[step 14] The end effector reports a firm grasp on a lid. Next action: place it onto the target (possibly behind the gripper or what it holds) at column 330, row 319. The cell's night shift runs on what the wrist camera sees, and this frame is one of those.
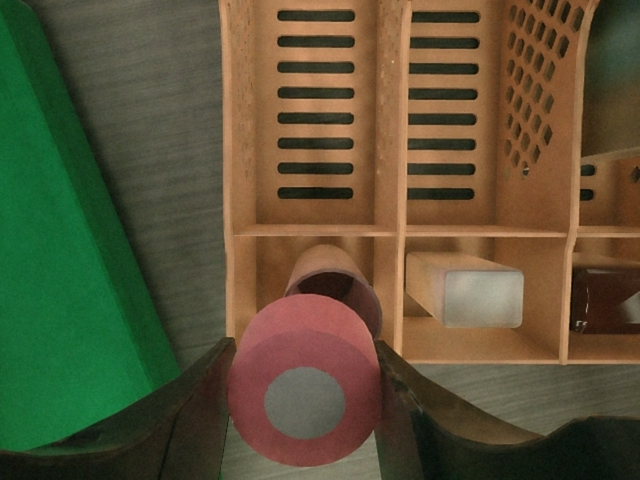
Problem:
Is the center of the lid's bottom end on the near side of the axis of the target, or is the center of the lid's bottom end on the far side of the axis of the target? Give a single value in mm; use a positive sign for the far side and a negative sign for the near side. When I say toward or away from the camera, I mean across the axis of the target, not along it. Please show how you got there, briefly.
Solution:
Leading end at (307, 358), target at (330, 319)
Gap along the axis ≈ 30.3 mm
Pushed straight on, it lands at (308, 331)
Its miss has a component of 11.2 px to the far side
Scale that way ≈ 2.48 px/mm
Offset = 11.2 / 2.48 = 4.5 mm
Answer: 4.5
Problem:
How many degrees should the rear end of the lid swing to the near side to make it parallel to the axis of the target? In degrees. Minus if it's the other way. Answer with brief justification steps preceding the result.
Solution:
Leading end at (307, 358)
20 mm back along its center line: (305, 393)
If it were straight, that would be at (305, 383)
The difference has a component of 10.4 px to the far side
At about 3.47 px/mm, that's 10.4 / 3.47 = 3.0 mm
Its rear end leans asin(3.0 / 20) = 9° that way, so its leading end points to the near side
Answer: 9
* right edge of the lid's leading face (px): (375, 356)
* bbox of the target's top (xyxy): [278, 268, 382, 370]
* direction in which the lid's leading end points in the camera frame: [-0.01, -0.22, 0.98]
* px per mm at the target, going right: 2.5
